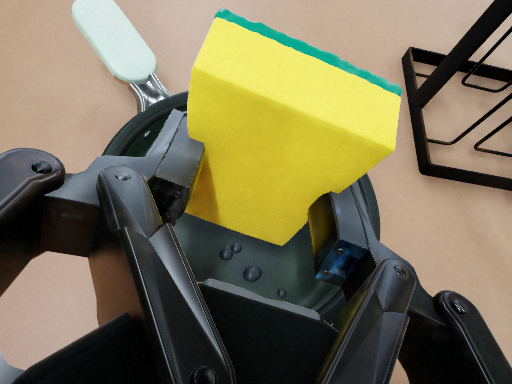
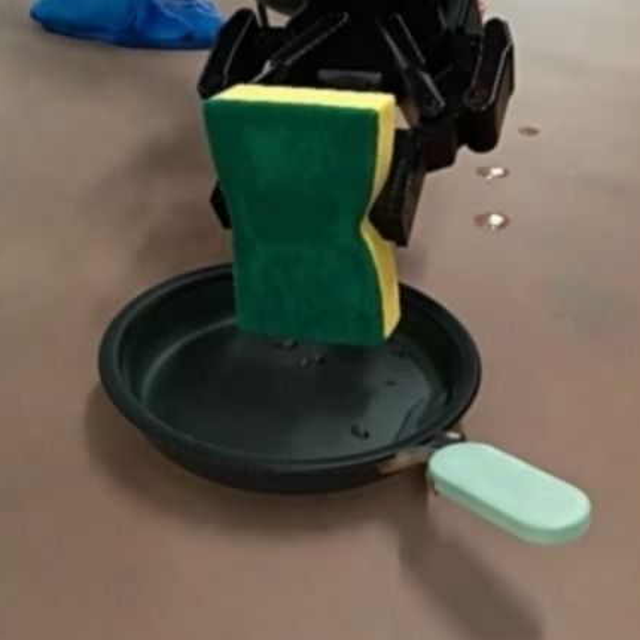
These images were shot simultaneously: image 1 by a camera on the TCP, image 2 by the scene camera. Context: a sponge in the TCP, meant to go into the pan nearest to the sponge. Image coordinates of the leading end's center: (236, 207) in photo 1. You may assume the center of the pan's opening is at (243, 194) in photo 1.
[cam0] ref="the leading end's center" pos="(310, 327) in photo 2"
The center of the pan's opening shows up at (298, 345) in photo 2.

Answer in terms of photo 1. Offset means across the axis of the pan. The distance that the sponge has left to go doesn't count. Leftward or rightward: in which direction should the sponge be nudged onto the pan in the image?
Rightward
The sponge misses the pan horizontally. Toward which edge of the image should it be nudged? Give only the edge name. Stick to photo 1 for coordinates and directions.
right
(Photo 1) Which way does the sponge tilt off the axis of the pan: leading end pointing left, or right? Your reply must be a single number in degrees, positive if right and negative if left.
-7
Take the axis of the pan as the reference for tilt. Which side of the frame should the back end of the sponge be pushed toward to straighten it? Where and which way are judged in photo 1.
Left
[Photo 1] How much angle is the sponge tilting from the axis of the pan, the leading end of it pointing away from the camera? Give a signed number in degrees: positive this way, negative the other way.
0
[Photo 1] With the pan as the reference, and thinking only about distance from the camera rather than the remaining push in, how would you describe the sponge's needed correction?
Further from the camera
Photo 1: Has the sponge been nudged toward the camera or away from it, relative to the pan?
Toward it
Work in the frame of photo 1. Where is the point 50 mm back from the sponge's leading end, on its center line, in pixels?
(266, 162)
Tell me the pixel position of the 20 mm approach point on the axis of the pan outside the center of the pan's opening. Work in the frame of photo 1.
(249, 177)
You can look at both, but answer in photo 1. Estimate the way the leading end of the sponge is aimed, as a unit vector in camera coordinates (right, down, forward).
[-0.30, 0.42, 0.85]
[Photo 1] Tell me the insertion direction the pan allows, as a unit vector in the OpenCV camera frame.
[-0.19, 0.47, 0.86]
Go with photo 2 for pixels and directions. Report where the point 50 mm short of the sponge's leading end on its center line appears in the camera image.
(302, 223)
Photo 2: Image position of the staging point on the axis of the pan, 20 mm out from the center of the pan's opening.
(299, 306)
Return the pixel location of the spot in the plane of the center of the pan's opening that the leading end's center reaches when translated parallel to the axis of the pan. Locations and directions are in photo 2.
(310, 334)
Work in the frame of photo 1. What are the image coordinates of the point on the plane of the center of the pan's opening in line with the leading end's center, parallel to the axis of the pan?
(235, 209)
